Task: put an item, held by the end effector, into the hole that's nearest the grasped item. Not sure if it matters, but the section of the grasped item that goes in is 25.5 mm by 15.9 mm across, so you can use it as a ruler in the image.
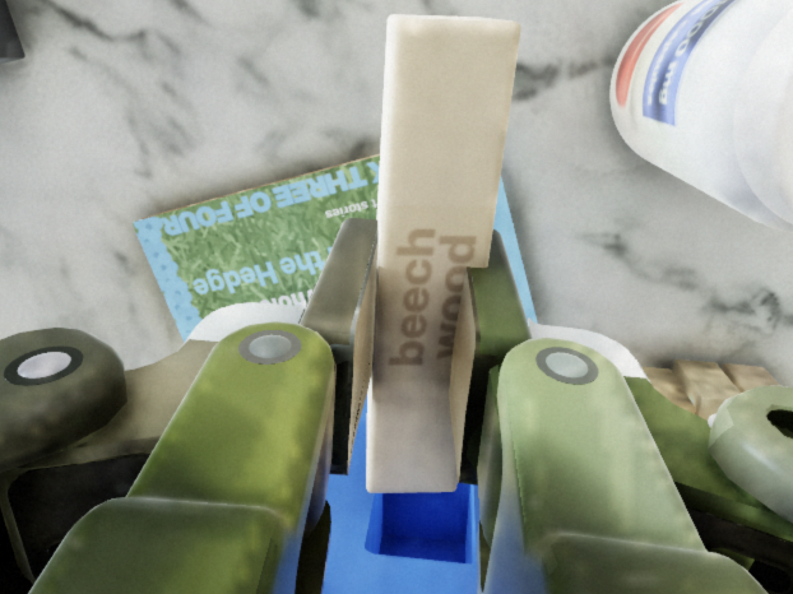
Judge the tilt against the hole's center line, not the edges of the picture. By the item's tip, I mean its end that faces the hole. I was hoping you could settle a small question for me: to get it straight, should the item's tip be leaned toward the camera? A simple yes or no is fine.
Yes
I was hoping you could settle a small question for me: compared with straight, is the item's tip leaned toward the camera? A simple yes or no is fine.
No
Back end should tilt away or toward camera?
away
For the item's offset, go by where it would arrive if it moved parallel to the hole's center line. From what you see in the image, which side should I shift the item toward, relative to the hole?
The right
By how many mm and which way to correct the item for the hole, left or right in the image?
3.7 mm right
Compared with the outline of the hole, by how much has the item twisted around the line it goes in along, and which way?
Anticlockwise, 9°.
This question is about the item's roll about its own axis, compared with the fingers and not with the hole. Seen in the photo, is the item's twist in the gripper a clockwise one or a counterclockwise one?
It's a counterclockwise twist.
